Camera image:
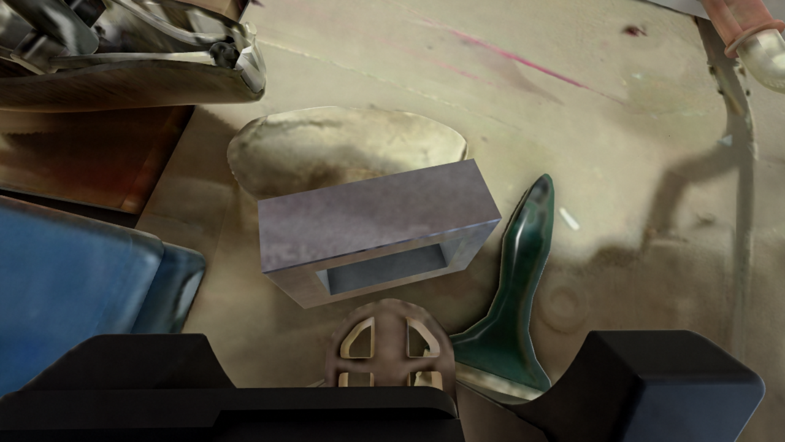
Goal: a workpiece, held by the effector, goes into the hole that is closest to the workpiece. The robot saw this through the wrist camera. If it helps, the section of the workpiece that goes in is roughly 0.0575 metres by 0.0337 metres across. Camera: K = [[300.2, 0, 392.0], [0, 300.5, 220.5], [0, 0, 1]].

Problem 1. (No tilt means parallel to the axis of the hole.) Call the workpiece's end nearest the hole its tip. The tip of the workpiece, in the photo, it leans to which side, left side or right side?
right
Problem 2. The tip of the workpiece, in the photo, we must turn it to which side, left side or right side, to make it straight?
left
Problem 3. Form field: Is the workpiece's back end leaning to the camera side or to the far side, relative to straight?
The back end leans 3° to the far side.
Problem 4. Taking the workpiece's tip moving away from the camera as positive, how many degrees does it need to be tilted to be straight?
3°
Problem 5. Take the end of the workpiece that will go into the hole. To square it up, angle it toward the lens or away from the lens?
Away from the lens
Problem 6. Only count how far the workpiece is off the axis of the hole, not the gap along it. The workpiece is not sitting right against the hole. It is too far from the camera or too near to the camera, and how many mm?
Too far from the camera, by 34.3 mm.
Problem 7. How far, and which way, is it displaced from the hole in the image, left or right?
5.0 mm left
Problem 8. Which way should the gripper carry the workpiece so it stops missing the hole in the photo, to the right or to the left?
It should carry it to the right.
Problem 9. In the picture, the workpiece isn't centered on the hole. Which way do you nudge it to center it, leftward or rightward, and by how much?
Rightward, 5.0 mm
